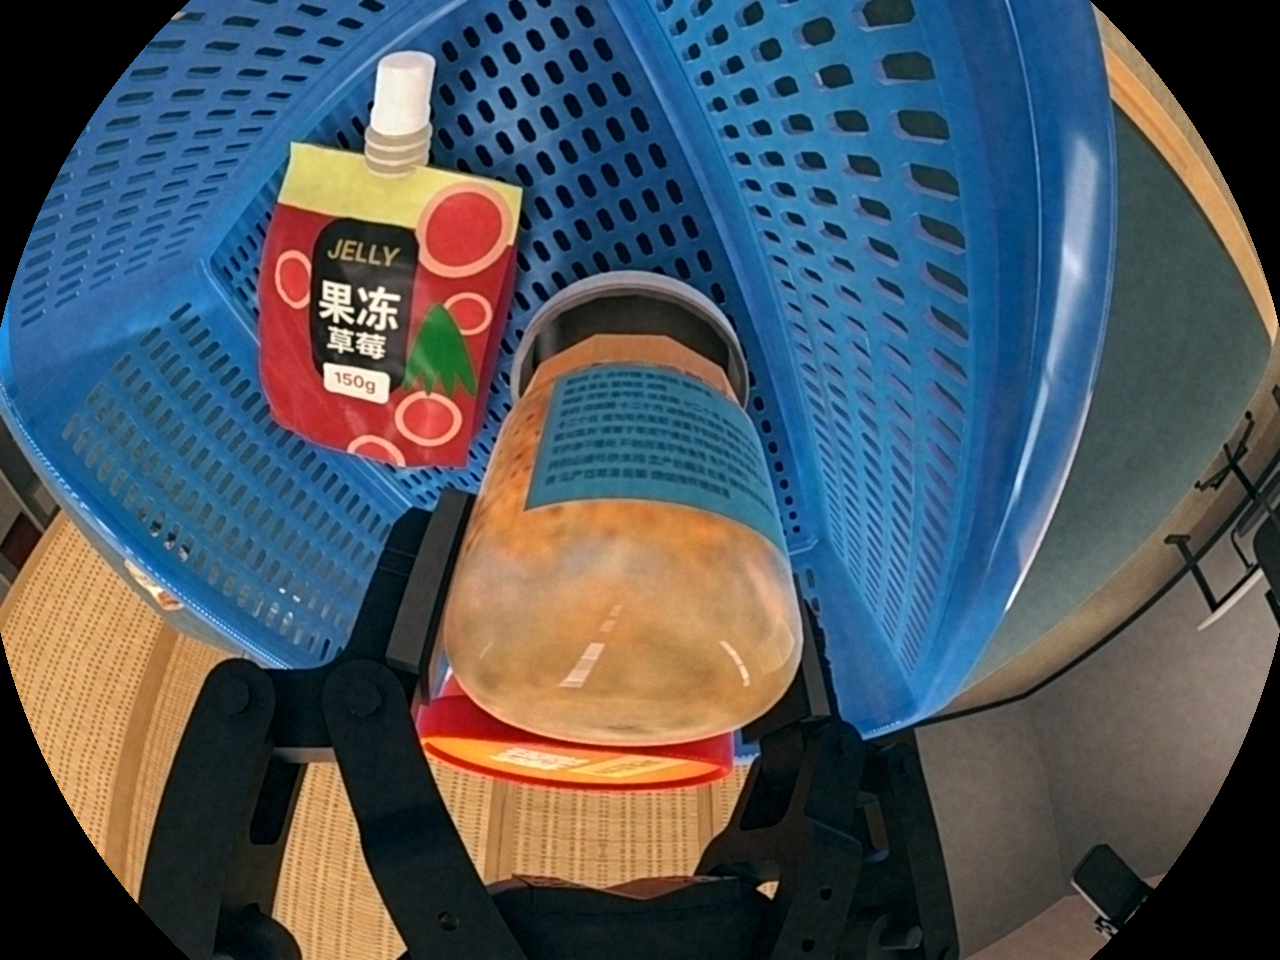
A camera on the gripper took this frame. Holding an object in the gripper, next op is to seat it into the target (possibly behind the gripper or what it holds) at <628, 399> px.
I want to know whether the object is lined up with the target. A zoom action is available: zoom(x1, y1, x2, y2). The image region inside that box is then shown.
zoom(290, 100, 1050, 860)
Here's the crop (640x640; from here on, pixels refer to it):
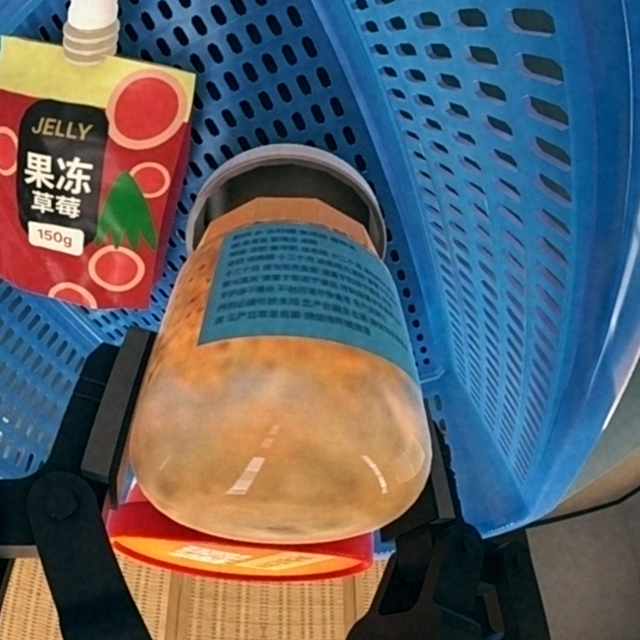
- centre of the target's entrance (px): (285, 251)
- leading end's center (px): (286, 280)
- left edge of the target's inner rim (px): (192, 248)
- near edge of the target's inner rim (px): (289, 163)
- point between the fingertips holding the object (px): (279, 388)
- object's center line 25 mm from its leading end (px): (284, 338)
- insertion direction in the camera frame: [0.01, -0.71, 0.71]
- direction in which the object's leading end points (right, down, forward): [0.01, -0.72, 0.69]
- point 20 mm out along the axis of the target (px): (283, 289)
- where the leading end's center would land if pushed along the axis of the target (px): (286, 261)
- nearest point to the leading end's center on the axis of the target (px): (284, 271)

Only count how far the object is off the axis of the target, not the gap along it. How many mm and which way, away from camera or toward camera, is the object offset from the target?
4.0 mm away from the camera.

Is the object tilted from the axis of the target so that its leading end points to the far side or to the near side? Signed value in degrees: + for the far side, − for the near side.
-1.4

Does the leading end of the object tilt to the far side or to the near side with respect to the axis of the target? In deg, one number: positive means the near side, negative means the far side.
+1.4
